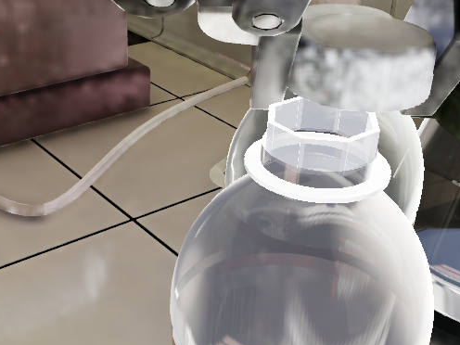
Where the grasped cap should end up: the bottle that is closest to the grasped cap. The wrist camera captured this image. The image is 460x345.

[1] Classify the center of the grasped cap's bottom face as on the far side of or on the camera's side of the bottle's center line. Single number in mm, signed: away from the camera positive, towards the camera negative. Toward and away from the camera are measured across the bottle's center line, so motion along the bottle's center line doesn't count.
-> 2.6
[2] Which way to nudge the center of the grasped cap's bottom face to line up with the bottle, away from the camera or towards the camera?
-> Towards
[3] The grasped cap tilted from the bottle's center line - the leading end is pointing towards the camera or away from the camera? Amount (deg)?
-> 0°
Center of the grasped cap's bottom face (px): [354, 85]
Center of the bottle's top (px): [322, 117]
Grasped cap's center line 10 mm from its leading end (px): [362, 38]
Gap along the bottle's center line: 6.9 mm
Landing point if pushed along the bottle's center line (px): [349, 115]
